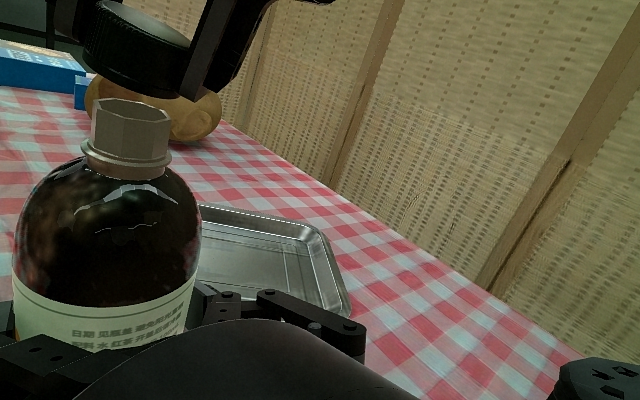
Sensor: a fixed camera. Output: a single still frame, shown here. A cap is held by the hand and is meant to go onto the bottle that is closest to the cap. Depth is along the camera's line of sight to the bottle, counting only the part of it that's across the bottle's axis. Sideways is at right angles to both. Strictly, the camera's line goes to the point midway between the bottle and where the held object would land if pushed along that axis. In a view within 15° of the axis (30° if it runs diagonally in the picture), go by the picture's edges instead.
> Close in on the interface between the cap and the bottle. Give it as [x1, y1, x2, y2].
[50, 0, 230, 180]
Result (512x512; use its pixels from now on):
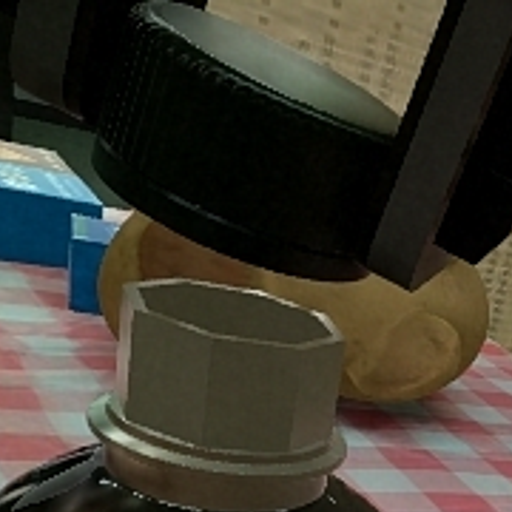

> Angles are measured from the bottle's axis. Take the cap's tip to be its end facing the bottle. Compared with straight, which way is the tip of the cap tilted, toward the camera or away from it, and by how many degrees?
Away from the camera, 8°

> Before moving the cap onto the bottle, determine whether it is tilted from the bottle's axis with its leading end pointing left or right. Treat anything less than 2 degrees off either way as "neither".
left

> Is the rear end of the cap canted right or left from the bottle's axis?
right

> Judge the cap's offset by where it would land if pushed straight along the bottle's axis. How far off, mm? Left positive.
0.7 mm

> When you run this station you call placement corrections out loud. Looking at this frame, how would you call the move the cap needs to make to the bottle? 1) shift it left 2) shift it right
2

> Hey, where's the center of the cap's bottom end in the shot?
(242, 215)

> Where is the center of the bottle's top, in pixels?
(238, 311)

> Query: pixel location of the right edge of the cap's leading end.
(372, 267)

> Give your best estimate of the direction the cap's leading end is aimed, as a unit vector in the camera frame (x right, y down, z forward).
[-0.50, 0.78, 0.38]

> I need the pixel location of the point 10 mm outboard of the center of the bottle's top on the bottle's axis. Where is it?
(247, 229)

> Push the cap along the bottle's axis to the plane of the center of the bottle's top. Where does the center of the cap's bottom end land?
(231, 312)

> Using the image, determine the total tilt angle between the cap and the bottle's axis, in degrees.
12 degrees
